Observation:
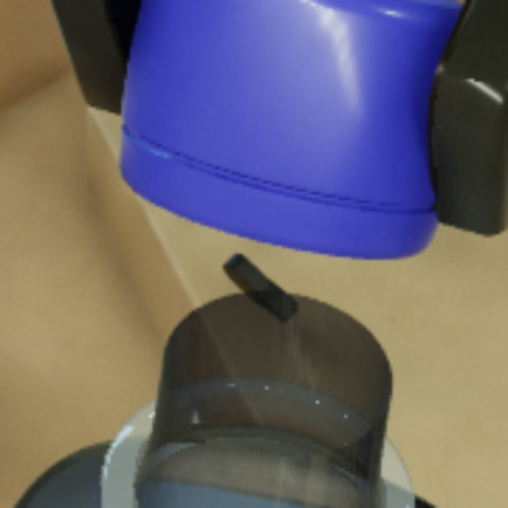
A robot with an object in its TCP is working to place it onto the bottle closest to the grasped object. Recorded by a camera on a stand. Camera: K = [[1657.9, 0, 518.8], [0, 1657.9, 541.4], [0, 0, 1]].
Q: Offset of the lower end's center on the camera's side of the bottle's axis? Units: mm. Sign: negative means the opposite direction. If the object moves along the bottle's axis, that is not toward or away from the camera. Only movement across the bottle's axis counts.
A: -4.3
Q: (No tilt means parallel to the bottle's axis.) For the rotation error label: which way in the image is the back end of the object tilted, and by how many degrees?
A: Right, 3°
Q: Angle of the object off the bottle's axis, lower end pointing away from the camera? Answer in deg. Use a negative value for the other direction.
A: -28
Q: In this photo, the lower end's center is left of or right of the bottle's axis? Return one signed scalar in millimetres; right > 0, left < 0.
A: -2.5
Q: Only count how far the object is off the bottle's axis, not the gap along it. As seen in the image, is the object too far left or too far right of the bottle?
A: Too far left
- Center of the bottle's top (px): (280, 369)
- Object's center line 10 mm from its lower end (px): (299, 103)
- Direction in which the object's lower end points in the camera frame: [-0.25, 0.90, 0.35]
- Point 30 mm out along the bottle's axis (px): (319, 120)
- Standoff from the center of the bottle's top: 16.0 mm
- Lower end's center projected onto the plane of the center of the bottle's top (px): (259, 335)
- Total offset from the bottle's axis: 5.0 mm
